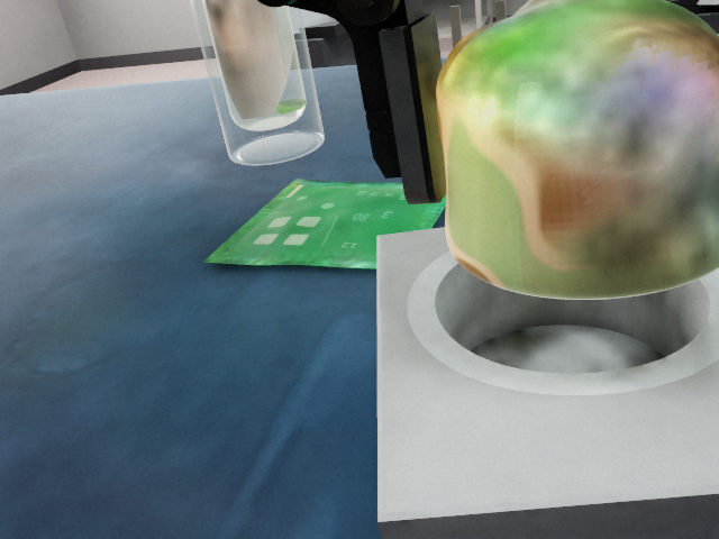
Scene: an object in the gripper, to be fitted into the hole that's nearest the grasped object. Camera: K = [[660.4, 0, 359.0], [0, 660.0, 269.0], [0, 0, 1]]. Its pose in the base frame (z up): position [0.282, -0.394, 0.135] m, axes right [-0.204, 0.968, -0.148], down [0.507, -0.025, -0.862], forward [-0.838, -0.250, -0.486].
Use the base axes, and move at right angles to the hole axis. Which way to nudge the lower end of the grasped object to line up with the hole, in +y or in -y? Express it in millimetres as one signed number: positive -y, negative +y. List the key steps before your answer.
Move right ≈ -5.1 mm, along [0.07, 1.00, 0.00]
Move away from the camera ≈ 3.9 mm, along [-1.00, 0.07, 0.00]
y: -5.1 × 1.0 + 3.9 × 0.07 = -4.8 mm
Answer: 4.8
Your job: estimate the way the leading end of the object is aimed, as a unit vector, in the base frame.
[0.05, 0.05, -1.00]
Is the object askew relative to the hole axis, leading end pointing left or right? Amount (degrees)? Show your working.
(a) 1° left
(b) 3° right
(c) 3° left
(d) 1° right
Leading end at (588, 236)
30 mm back along its center line: (583, 102)
If it were straight, that would be at (591, 104)
The difference has a component of 8.2 px left
At about 5.25 px/mm, that's 8.2 / 5.25 = 1.6 mm
Its top leans asin(1.6 / 30) = 3° that way, so its leading end points right
Answer: b
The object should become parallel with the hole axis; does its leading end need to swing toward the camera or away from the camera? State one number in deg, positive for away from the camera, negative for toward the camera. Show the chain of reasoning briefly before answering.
Leading end at (588, 236)
30 mm back along its center line: (583, 102)
If it were straight, that would be at (591, 104)
The difference has a component of 2.3 px away from the camera
At about 1.5 px/mm, that's 2.3 / 1.5 = 1.5 mm
Its top leans asin(1.5 / 30) = 3° that way, so its leading end points toward the camera
Answer: 3
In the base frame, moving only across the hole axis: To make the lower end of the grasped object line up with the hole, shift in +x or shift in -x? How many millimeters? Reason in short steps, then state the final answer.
Move right ≈ -5.1 mm, along [0.07, 1.00, 0.00]
Move away from the camera ≈ 3.9 mm, along [-1.00, 0.07, 0.00]
x: -5.1 × 0.07 + 3.9 × -1.0 = -4.3 mm
Answer: -x, 4.3 mm
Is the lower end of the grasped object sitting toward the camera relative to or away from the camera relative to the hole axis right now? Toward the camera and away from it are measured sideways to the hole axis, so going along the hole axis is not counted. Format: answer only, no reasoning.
Toward
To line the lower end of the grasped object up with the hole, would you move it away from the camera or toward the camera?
Away
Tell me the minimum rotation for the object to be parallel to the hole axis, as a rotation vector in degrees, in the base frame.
[-3, 3, 0]
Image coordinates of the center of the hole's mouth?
(564, 293)
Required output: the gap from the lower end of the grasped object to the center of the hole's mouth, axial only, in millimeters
17.6 mm
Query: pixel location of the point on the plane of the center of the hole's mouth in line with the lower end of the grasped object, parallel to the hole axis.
(586, 302)
